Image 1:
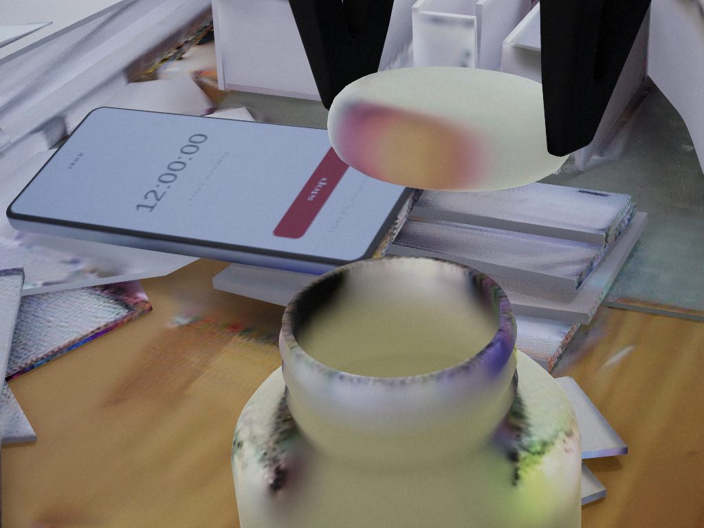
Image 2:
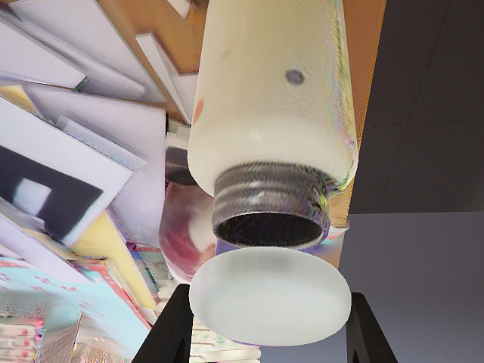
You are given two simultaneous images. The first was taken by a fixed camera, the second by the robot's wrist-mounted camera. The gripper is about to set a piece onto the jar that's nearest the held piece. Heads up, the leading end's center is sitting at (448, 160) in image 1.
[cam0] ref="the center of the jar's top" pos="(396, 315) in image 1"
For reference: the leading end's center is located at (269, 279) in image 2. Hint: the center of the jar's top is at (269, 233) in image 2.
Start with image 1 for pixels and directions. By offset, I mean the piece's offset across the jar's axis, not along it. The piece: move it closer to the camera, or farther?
Closer
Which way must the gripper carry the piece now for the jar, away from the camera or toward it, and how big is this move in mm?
Toward the camera, 20 mm.
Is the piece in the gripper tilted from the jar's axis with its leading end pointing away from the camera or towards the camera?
Towards
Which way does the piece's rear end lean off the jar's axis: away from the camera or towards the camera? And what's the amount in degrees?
Away, 11°
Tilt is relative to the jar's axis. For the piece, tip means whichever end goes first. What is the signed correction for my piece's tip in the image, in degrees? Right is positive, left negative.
6°
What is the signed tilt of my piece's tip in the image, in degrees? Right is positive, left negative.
-6°
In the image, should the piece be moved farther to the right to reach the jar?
No
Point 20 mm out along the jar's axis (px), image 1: (390, 231)
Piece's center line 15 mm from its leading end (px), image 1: (452, 90)
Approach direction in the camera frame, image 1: [0.07, 0.85, 0.52]
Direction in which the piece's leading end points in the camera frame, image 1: [-0.03, 0.93, 0.36]
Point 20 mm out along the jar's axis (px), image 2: (268, 282)
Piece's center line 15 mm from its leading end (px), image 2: (268, 324)
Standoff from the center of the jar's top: 25 mm
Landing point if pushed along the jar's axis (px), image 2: (270, 210)
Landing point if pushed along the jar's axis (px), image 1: (453, 261)
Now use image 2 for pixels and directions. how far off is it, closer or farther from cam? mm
closer, 23 mm
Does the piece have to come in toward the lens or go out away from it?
out
